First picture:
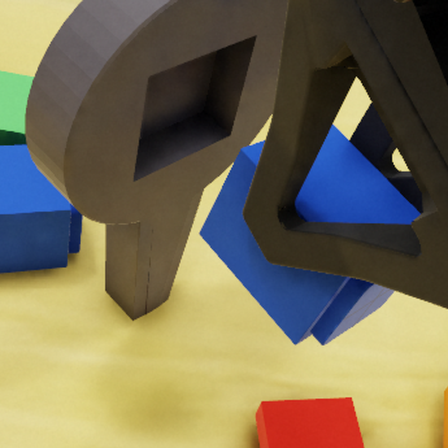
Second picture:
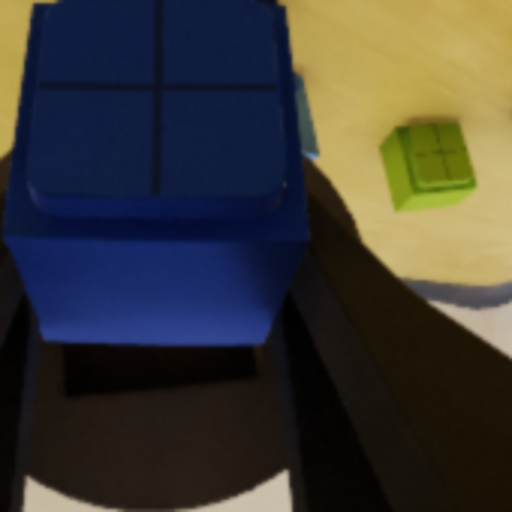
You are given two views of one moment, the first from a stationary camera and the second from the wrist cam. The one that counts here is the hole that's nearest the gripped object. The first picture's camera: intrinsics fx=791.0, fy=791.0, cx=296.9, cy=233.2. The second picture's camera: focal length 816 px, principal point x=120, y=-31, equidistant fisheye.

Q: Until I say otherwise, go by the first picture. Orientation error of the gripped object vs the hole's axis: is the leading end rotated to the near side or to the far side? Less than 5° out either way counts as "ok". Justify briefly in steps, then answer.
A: If it were straight, the gripped object would be seen about 66° from end-on
It's seen about 69° from end-on
Its rear end leans 69 - 66 = 3° to the far side, so its leading end points to the near side
Answer: ok
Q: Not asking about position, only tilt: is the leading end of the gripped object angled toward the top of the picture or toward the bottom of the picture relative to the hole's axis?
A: Up
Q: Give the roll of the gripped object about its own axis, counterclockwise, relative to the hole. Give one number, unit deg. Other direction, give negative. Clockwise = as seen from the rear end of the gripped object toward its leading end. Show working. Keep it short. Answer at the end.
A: Across its leading end, its midline runs from x=241, y=214 to x=286, y=131
Matched to the hole, that would run from x=246, y=212 to x=280, y=133
So it's rolled about 7° clockwise
Answer: -7
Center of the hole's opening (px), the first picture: x=194, y=109
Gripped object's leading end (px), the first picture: x=262, y=175
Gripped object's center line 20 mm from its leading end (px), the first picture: x=313, y=230
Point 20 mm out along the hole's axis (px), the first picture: x=244, y=154
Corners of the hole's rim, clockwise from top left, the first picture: x=148, y=76, x=257, y=34, x=230, y=135, x=132, y=182
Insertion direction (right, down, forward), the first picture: [-0.70, -0.64, 0.32]
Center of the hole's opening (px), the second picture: x=152, y=291
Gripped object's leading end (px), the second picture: x=156, y=246
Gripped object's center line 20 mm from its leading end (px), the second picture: x=157, y=186
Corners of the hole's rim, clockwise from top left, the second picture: x=47, y=209, x=237, y=189, x=266, y=375, x=58, y=397
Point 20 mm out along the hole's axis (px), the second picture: x=149, y=261
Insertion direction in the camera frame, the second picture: [0.06, 0.60, 0.80]
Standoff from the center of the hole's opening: 28.2 mm
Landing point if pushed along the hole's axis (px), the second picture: x=158, y=291
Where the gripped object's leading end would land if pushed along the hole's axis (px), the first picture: x=191, y=110
